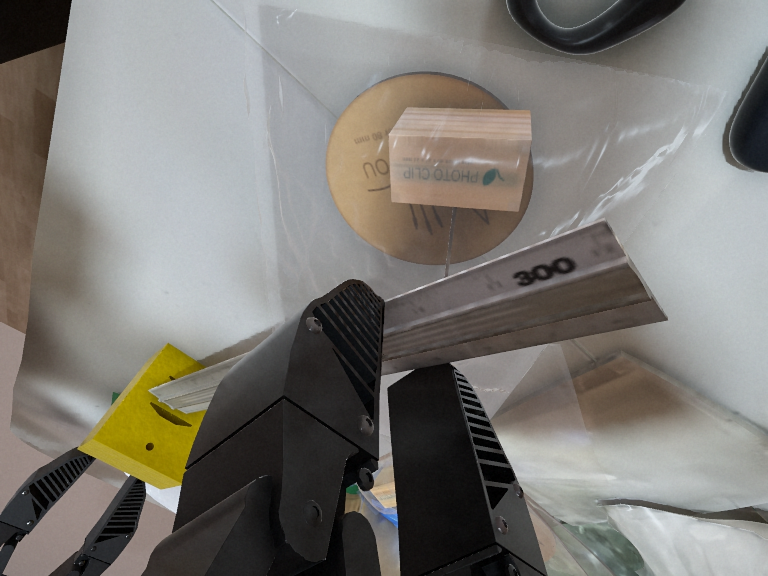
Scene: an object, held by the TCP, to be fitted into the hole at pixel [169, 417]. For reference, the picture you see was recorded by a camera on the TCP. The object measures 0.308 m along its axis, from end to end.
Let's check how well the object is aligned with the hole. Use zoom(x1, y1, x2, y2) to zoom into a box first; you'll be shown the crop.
zoom(120, 320, 250, 450)
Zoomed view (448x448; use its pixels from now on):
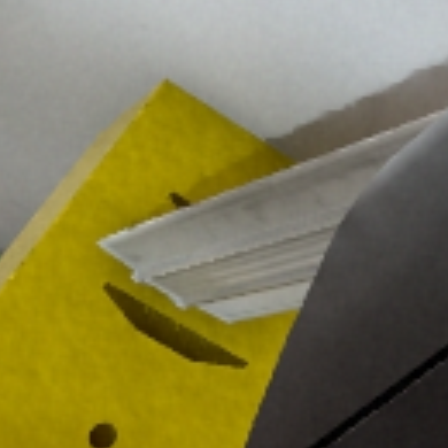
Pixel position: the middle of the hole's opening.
(171, 334)
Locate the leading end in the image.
(162, 286)
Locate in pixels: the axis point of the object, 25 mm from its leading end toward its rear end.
(201, 276)
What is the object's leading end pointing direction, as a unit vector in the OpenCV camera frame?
[-0.68, 0.28, 0.68]
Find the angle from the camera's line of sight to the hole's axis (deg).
20
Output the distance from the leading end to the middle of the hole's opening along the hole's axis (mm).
2.1
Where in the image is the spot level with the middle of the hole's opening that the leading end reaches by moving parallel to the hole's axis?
(158, 288)
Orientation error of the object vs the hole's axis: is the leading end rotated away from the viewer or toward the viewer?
Away
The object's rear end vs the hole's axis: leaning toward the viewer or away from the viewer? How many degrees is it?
5° toward
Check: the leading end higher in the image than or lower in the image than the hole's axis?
Higher
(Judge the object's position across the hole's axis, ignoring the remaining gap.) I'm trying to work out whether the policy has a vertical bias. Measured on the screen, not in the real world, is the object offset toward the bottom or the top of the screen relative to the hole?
Top
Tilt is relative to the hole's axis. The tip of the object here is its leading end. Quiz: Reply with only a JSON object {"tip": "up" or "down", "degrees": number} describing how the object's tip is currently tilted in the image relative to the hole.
{"tip": "up", "degrees": 5}
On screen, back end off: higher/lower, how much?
Lower, 5°
